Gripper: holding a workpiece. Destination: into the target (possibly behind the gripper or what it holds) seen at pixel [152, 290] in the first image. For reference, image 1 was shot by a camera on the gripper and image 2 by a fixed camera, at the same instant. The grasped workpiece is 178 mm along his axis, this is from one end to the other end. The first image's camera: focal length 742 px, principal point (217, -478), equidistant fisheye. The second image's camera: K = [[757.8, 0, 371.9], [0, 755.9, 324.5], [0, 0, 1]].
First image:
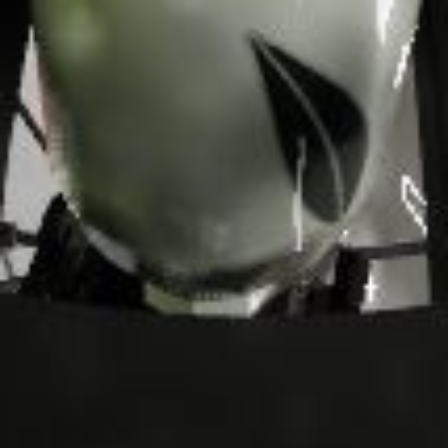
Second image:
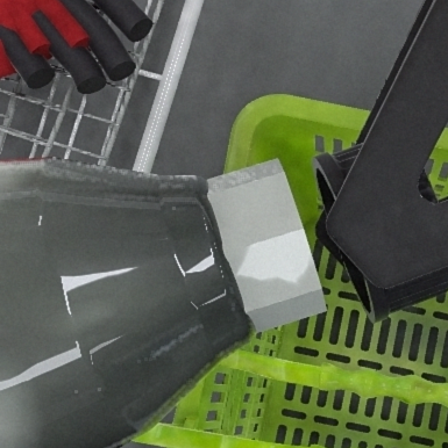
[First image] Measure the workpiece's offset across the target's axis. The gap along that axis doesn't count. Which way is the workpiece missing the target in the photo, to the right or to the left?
It's missing it to the right.

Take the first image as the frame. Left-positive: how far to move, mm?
10.4 mm

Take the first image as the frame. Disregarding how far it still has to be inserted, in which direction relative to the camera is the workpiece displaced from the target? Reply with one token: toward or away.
away

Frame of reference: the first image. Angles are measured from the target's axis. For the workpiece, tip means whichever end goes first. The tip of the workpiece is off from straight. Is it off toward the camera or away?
toward
